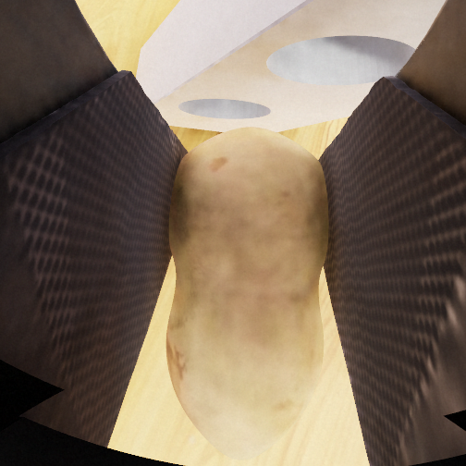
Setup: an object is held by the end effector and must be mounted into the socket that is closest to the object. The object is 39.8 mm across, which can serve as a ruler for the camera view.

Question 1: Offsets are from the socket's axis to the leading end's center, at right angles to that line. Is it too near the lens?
Yes
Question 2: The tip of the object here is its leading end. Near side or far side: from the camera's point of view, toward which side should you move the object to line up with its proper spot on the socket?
Far side
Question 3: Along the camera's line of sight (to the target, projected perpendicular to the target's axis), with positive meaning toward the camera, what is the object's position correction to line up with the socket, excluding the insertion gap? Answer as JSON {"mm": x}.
{"mm": -5.0}
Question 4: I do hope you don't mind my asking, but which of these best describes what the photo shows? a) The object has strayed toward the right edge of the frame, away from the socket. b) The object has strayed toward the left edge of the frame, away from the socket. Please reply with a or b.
b
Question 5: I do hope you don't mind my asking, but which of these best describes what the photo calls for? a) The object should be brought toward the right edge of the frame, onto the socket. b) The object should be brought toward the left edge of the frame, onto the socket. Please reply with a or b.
a
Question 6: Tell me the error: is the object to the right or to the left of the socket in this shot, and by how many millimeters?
To the left, 23.1 millimeters
